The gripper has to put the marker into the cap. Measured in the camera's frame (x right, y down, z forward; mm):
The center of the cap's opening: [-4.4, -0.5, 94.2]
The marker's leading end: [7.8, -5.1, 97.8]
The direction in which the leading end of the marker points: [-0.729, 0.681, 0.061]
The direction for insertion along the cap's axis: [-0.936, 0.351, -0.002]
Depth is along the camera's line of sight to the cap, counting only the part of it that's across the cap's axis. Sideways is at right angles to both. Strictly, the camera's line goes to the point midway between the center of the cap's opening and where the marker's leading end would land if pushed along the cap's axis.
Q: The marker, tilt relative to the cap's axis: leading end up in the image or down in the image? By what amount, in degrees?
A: Down, 23 degrees
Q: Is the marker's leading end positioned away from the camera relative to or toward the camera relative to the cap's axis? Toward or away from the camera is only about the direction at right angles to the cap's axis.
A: Away
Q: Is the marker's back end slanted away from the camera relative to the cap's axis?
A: No
